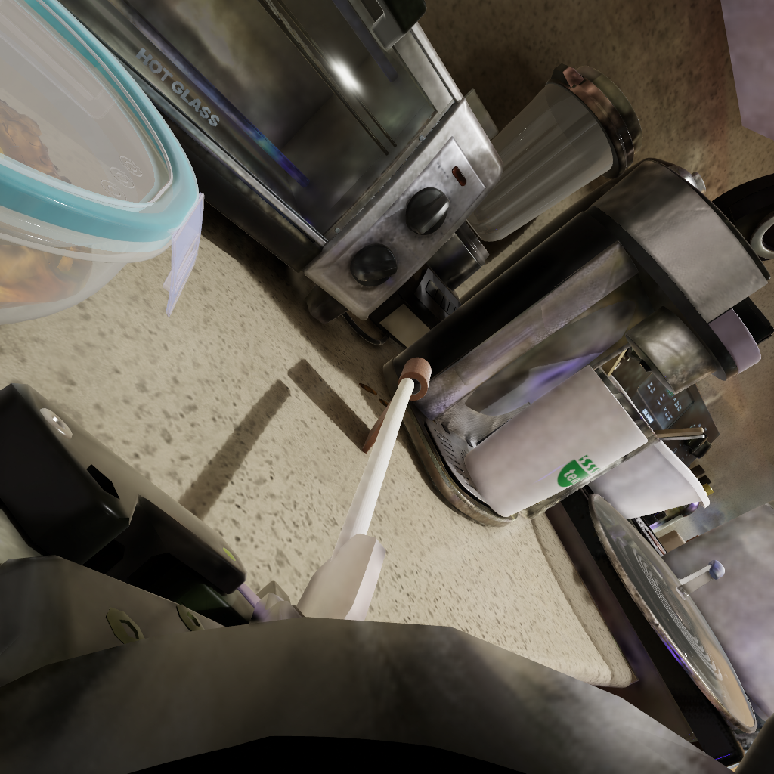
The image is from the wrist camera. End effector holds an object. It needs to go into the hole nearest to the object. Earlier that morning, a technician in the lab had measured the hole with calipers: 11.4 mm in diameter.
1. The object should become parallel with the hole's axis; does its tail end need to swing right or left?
Right
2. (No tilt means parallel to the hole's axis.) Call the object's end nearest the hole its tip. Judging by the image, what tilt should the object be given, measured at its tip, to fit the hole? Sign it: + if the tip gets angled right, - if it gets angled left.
-3°
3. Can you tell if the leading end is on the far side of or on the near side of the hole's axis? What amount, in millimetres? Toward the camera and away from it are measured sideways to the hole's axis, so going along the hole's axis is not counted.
Near side, 5.3 mm
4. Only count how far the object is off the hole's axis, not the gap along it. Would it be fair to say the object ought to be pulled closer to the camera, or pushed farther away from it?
pushed
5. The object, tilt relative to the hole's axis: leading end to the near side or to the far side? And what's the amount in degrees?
Near side, 3°
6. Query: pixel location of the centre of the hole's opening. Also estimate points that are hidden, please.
(412, 386)
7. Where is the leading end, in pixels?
(407, 384)
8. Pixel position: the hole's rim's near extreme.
(414, 379)
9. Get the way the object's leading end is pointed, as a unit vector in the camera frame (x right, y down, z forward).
[0.20, -0.34, 0.92]
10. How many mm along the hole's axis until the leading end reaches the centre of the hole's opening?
13.9 mm
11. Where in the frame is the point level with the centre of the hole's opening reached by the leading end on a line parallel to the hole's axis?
(409, 378)
